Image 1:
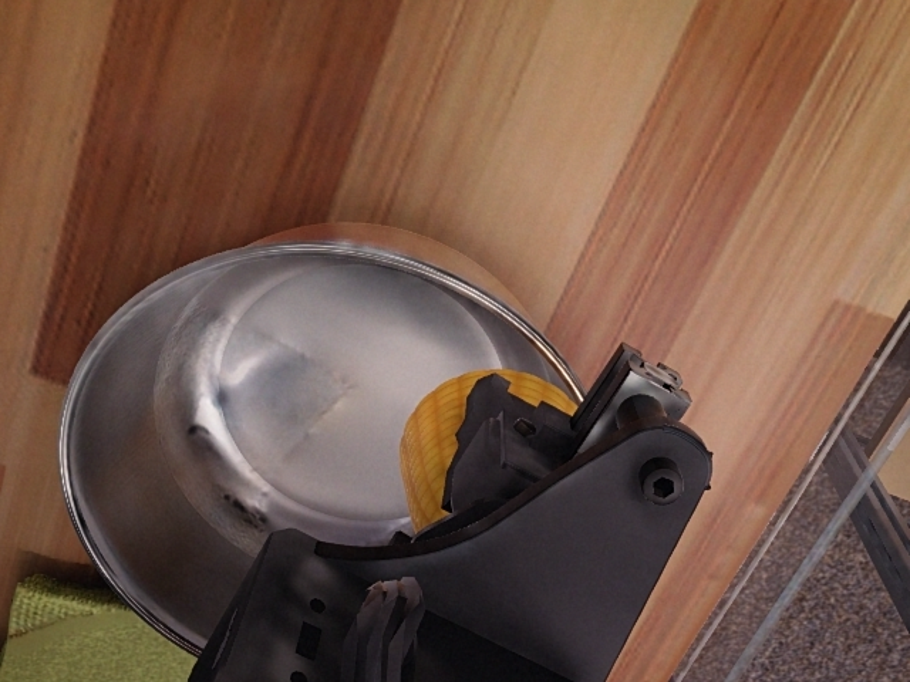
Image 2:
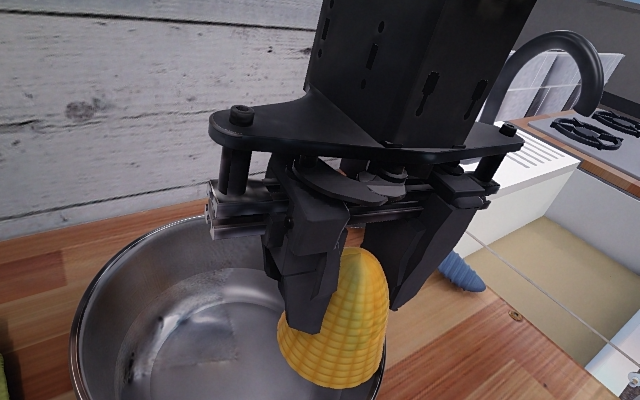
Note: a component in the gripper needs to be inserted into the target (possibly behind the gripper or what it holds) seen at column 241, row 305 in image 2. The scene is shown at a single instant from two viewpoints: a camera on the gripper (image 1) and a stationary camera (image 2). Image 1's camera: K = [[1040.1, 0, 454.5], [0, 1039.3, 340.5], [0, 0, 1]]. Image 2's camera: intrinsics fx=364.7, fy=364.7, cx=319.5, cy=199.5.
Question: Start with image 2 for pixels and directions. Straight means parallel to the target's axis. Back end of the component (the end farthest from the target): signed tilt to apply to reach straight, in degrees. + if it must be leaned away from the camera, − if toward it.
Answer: -4°
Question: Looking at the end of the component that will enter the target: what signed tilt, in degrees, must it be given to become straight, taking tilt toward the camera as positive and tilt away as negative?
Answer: -4°
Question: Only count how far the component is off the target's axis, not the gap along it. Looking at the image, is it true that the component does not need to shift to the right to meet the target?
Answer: Yes
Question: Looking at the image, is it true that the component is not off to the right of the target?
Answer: No
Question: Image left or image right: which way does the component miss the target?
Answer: Image right
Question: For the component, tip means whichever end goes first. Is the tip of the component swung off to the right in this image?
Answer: No.
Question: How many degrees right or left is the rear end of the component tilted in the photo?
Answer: 2° right.
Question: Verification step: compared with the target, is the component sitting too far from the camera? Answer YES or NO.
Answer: NO
